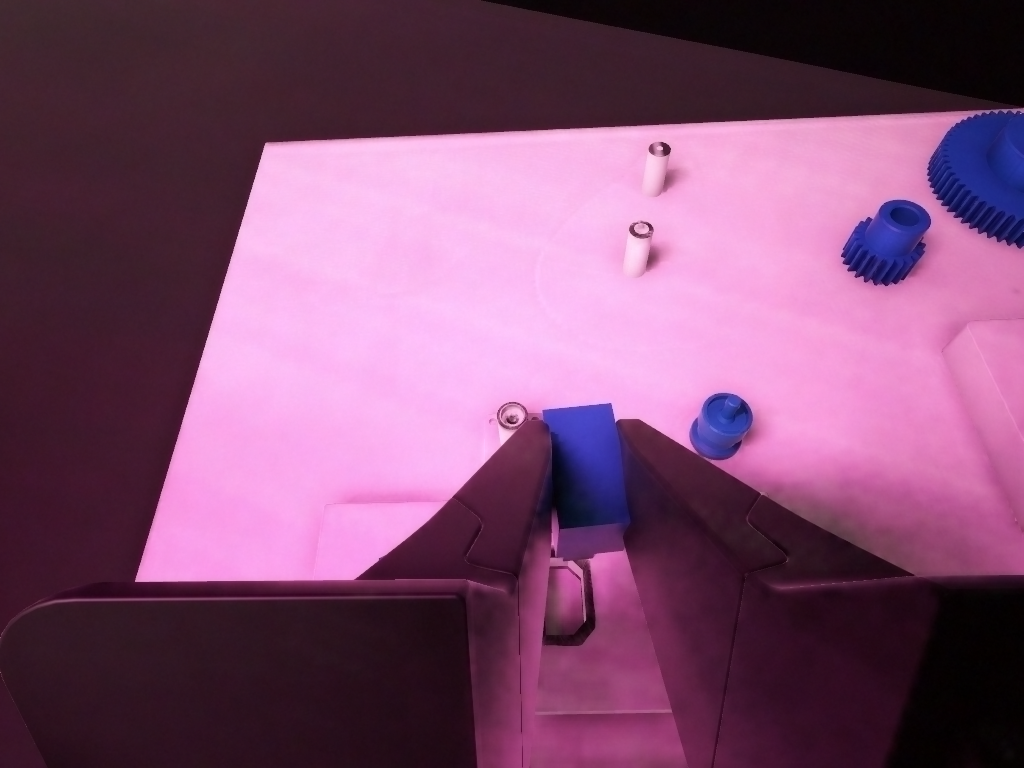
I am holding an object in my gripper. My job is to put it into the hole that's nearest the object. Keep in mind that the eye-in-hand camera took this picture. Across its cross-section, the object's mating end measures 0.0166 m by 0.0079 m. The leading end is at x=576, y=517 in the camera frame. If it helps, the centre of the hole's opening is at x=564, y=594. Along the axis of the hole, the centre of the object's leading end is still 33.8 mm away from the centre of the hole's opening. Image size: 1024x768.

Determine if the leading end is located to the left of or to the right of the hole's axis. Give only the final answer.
Right
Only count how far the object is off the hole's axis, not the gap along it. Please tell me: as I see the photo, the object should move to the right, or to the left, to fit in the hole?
To the left
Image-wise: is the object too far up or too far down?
Too far up
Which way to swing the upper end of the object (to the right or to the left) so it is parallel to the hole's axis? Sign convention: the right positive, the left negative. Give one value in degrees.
-1
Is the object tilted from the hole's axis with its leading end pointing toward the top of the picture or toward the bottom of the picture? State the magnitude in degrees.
0°
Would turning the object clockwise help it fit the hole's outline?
Yes.
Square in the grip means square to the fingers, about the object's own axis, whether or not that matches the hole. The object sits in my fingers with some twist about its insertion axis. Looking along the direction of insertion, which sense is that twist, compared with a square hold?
Counterclockwise
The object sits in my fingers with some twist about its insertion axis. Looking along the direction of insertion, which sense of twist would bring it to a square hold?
Clockwise
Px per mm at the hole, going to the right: 4.2
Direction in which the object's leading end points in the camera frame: [0.03, 0.52, 0.85]
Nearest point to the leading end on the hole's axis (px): x=569, y=554
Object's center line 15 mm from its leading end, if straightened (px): x=580, y=489
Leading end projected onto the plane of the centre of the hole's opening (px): x=570, y=563
